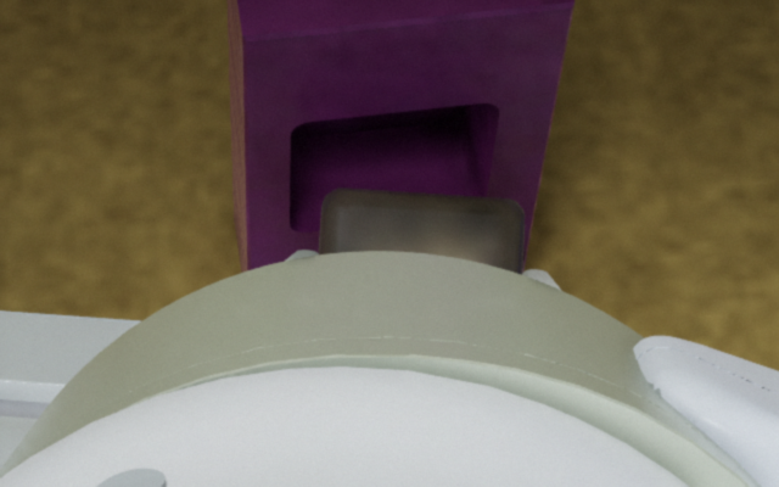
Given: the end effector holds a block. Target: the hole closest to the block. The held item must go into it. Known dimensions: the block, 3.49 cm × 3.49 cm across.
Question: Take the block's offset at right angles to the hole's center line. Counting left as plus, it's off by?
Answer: -4.1 mm
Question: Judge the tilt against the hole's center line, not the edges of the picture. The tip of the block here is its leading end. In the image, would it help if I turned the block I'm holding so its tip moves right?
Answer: No
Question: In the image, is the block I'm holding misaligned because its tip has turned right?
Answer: Yes
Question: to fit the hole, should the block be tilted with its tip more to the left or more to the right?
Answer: left
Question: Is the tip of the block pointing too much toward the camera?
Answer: Yes
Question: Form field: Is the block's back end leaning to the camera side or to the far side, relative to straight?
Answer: The back end leans 21° to the far side.
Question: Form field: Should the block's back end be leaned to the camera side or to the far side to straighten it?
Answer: The back end should be leaned 21° to the camera side.
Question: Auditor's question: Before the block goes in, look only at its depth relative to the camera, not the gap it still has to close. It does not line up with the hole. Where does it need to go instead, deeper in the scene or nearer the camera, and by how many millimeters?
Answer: Deeper in the scene, 0.8 mm
